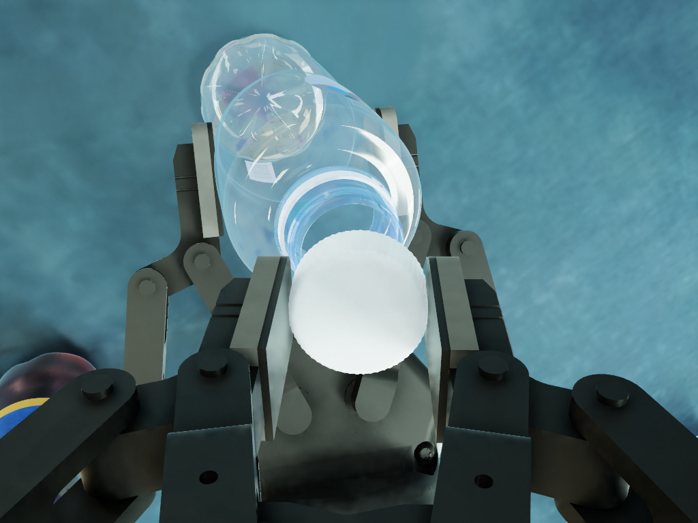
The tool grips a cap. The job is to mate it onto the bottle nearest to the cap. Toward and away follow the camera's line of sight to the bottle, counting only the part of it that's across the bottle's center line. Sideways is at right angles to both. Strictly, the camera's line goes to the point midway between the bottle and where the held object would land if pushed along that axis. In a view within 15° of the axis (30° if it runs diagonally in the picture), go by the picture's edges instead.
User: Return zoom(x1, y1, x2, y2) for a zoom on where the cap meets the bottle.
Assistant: zoom(200, 150, 460, 410)
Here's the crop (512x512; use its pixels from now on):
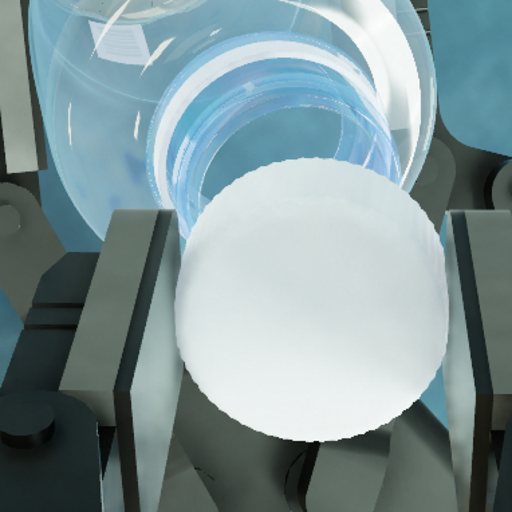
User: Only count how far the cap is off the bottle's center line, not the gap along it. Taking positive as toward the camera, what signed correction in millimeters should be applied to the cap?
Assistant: +4.8 mm
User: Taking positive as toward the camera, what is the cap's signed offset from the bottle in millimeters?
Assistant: -4.8 mm
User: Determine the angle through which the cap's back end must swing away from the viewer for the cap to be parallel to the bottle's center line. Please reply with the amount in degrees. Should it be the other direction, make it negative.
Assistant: 7.0
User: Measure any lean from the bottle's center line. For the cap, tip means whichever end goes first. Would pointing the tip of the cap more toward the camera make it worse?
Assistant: No
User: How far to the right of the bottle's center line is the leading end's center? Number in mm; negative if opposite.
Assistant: -2.8
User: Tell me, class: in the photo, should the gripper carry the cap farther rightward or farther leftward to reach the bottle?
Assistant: It should carry it farther rightward.
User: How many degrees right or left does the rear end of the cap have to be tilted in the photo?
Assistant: 13.4° right.
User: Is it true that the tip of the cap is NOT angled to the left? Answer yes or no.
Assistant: yes
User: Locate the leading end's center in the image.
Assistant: [314, 280]
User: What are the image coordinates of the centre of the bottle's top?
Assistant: [296, 199]
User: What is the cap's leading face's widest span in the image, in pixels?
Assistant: 266 px
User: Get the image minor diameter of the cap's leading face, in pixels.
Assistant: 237 px
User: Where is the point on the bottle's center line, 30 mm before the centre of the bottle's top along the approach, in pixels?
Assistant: [358, 309]
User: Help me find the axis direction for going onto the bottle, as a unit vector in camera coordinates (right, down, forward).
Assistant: [-0.22, -0.40, 0.89]
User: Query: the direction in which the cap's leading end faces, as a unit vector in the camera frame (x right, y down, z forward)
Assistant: [0.04, -0.41, 0.91]
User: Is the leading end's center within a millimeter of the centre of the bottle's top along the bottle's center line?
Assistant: no
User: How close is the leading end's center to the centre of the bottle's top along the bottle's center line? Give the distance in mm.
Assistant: 11.5 mm
